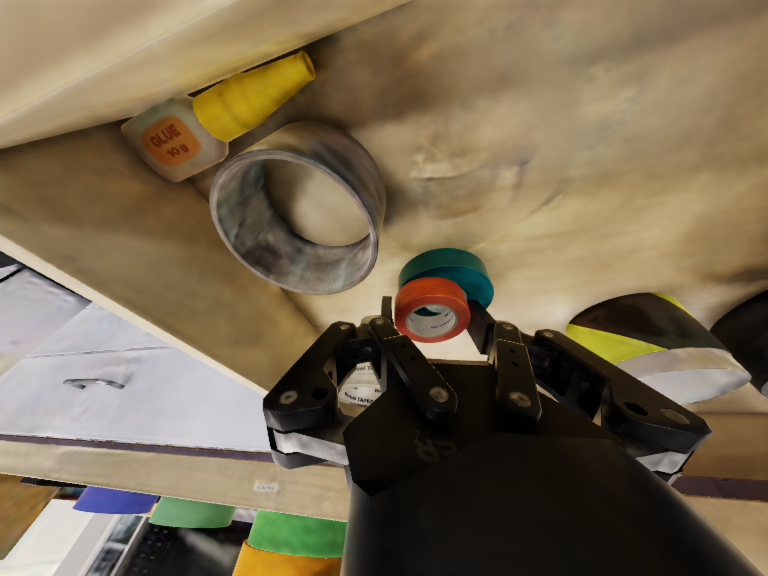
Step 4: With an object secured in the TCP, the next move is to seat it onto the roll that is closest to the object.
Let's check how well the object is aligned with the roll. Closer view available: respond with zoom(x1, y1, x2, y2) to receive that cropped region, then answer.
zoom(320, 150, 530, 360)
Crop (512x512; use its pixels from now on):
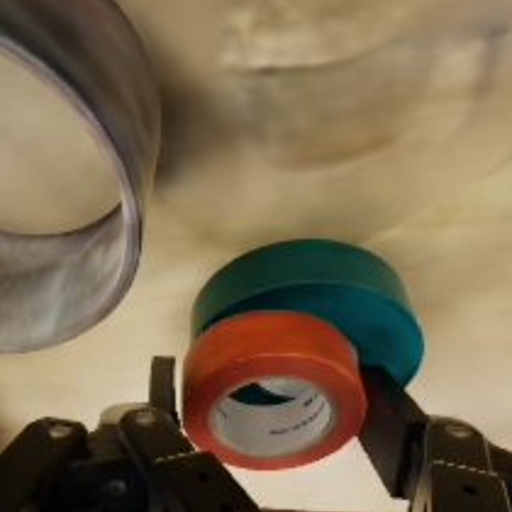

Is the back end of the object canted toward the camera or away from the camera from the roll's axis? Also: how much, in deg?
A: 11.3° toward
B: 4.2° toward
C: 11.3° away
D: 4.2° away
B

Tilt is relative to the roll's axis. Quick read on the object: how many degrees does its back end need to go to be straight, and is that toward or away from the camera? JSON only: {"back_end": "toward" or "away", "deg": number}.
{"back_end": "away", "deg": 4.2}

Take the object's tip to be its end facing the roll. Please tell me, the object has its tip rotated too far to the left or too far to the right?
Too far to the left.

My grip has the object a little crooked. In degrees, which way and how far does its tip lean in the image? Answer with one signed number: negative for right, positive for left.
2.8°

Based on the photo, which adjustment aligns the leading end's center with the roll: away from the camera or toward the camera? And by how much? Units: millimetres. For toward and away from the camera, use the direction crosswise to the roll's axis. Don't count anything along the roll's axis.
Away, 4.8 mm

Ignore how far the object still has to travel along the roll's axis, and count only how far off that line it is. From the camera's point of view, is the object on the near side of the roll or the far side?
The near side.
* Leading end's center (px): (265, 371)
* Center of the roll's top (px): (302, 367)
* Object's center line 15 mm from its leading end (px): (271, 408)
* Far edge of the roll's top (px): (306, 431)
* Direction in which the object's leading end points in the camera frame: [0.05, -0.67, 0.74]
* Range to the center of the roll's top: 18.2 cm
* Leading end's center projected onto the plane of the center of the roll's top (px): (265, 361)
